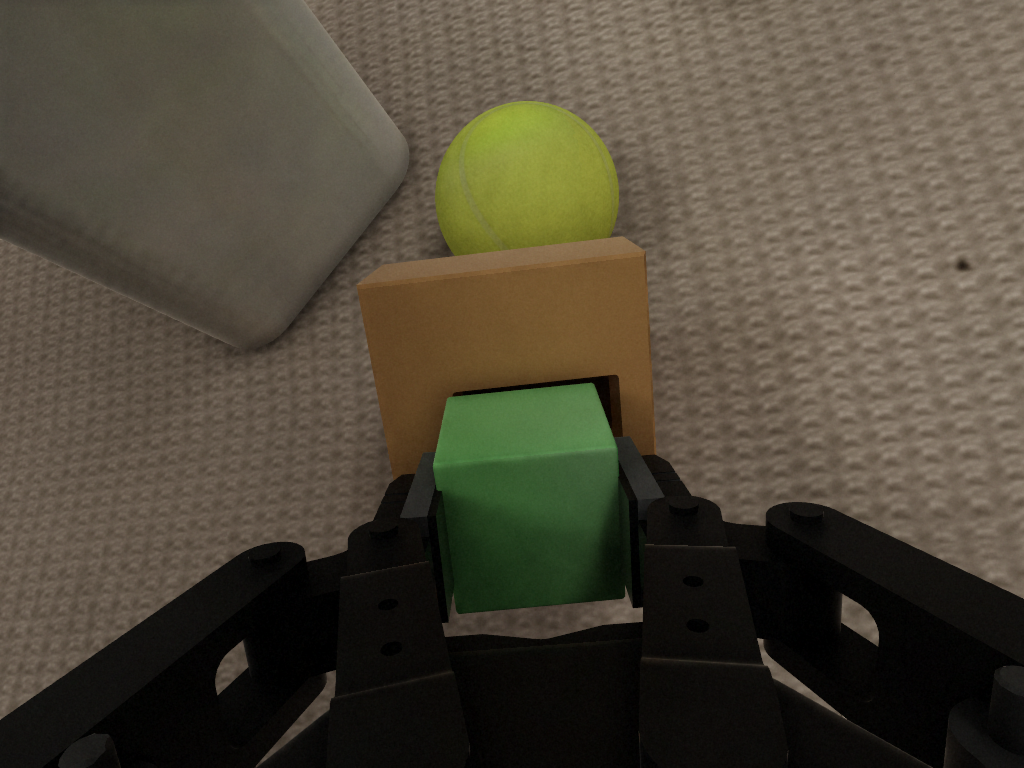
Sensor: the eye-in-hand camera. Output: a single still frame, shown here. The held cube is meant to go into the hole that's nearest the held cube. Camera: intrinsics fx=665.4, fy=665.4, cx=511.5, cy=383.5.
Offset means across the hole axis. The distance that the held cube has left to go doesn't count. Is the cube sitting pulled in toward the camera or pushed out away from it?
Pulled in toward the camera, 2.2 mm.
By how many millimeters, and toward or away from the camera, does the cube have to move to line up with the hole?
2.2 mm away from the camera.
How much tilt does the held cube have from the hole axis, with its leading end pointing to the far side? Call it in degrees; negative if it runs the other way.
-2
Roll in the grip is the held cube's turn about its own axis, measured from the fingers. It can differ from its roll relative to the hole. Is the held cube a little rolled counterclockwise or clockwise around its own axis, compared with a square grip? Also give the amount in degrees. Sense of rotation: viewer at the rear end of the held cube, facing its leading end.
1° counterclockwise
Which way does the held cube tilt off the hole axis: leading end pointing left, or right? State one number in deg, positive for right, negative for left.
-1
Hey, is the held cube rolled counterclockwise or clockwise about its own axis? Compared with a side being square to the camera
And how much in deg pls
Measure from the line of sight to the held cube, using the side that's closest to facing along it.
1° counterclockwise
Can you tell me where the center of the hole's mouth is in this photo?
(543, 459)
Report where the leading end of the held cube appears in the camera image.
(527, 455)
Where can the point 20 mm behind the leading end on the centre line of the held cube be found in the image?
(530, 495)
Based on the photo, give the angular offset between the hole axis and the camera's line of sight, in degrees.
25
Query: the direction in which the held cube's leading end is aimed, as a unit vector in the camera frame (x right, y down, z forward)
[-0.01, -0.35, 0.94]
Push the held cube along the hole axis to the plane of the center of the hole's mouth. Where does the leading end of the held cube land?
(527, 452)
